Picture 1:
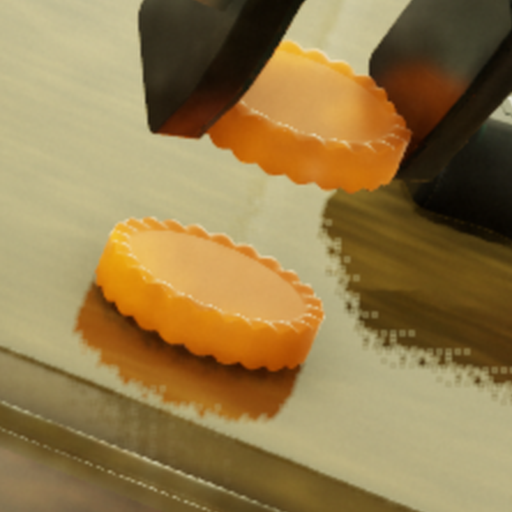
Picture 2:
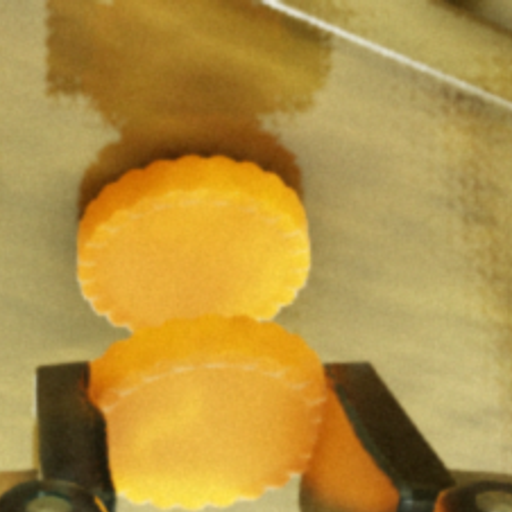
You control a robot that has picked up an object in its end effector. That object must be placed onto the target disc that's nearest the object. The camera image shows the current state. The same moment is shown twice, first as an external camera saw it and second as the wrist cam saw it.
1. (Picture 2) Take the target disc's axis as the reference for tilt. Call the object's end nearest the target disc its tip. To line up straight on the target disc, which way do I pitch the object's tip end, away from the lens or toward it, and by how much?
Toward the lens, 4°
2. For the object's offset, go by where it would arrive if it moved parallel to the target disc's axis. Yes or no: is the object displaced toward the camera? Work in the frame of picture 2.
Yes
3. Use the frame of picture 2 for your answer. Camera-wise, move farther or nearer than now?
Farther
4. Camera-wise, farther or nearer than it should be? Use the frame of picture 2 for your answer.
Nearer
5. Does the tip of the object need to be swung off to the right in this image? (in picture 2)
Yes.
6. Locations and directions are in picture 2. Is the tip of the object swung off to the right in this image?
No.
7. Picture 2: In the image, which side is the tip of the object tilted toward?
Left
